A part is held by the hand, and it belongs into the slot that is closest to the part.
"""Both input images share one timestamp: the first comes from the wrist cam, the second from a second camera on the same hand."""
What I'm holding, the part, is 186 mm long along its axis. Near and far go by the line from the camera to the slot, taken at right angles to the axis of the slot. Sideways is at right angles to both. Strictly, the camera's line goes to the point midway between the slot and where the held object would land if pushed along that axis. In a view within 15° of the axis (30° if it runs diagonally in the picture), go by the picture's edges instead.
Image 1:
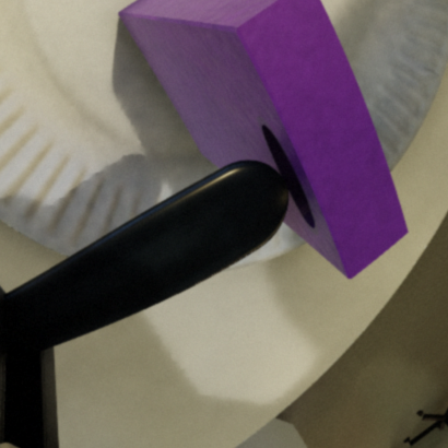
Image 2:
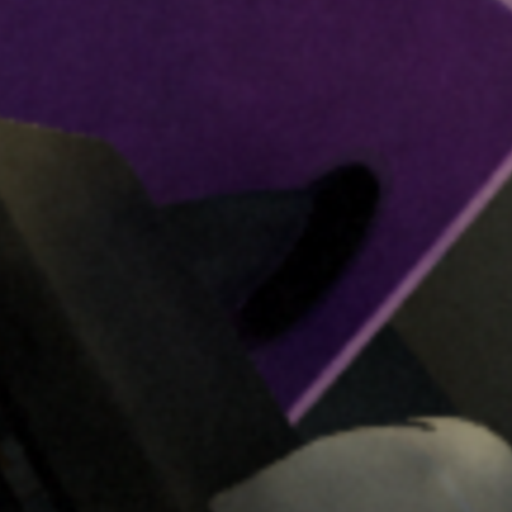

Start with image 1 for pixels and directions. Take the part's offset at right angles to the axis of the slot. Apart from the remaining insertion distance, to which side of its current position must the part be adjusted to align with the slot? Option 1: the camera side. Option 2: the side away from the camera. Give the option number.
1
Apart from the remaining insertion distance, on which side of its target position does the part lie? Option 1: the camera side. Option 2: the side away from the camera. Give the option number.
2
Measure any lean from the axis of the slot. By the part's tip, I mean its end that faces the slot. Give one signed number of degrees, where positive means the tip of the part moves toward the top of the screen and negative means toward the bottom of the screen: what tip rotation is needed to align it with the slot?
4
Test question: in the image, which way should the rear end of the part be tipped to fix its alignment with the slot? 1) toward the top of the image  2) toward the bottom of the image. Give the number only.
2
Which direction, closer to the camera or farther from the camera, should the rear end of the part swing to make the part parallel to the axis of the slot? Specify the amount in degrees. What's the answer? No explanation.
Closer, 1°
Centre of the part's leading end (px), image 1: (284, 182)
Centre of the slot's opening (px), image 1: (290, 179)
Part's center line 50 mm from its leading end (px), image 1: (59, 308)
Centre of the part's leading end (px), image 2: (269, 261)
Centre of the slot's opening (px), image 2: (289, 264)
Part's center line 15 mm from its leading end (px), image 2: (218, 271)
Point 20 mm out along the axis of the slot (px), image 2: (224, 294)
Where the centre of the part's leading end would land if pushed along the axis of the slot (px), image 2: (271, 260)
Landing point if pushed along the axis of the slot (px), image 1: (288, 180)
